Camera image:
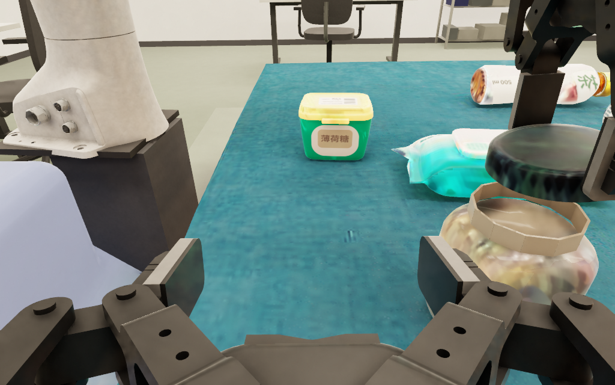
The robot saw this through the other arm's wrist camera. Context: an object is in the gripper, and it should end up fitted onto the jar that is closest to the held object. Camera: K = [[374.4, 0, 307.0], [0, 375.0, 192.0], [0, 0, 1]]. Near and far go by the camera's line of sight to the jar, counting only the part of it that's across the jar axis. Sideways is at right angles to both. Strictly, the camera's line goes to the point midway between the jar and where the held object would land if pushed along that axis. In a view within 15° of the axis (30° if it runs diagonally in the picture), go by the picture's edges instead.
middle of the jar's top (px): (527, 206)
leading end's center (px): (552, 169)
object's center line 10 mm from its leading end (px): (556, 153)
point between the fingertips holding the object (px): (561, 159)
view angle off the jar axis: 61°
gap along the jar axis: 23.9 mm
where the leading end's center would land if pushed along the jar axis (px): (538, 206)
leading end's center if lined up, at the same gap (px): (540, 170)
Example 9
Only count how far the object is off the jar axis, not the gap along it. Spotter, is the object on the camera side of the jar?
No
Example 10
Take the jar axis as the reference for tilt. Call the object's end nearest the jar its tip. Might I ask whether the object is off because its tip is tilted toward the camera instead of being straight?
No
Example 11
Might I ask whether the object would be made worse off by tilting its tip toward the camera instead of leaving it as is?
No
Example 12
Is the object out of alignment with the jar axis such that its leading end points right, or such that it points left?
right
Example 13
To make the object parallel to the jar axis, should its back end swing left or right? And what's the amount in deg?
4° right
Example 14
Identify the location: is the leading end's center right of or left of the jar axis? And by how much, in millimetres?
5.2 mm right
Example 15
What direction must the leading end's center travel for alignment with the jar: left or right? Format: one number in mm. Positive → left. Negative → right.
+5.2
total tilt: 5°
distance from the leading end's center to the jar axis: 6.7 mm
